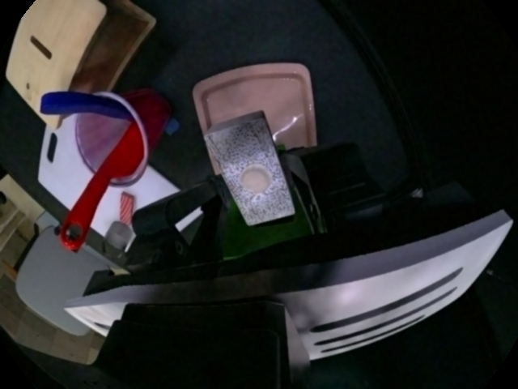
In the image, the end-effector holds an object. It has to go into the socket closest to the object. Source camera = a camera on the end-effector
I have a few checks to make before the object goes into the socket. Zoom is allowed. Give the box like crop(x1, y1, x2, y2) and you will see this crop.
crop(140, 80, 370, 310)
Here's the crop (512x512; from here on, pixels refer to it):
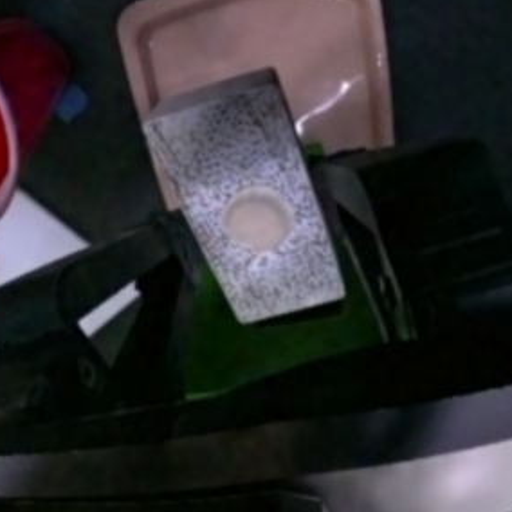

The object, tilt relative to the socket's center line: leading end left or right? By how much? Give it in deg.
Right, 8°

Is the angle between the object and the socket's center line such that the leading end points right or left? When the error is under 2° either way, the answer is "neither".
Right

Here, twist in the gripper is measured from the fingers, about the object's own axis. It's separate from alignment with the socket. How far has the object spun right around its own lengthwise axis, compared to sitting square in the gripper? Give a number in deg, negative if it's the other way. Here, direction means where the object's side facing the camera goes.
-1

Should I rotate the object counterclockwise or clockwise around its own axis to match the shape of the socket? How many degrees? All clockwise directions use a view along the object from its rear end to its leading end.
Counterclockwise, 1°

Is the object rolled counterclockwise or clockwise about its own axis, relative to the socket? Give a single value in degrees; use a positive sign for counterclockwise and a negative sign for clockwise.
-1

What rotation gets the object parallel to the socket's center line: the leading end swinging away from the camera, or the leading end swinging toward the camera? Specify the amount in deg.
Away, 3°

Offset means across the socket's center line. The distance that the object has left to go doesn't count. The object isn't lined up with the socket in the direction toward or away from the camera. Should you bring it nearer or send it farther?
Farther

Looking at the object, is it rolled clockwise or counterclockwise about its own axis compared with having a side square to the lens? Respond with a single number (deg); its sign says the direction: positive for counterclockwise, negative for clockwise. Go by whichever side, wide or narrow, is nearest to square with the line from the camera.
-11

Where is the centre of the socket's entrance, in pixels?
(294, 301)

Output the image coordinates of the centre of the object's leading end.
(291, 290)

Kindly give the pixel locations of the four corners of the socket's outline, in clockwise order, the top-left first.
(246, 288), (337, 273), (347, 314), (246, 330)

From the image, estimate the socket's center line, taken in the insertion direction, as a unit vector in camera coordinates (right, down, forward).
[0.19, 0.78, 0.59]

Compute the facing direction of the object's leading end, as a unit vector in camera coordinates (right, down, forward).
[0.33, 0.77, 0.55]

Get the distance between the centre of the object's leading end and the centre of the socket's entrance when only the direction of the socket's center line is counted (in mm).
15 mm

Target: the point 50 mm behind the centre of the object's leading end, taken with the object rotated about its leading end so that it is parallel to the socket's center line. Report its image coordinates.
(263, 158)

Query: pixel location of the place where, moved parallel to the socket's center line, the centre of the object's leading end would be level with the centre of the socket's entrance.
(297, 321)
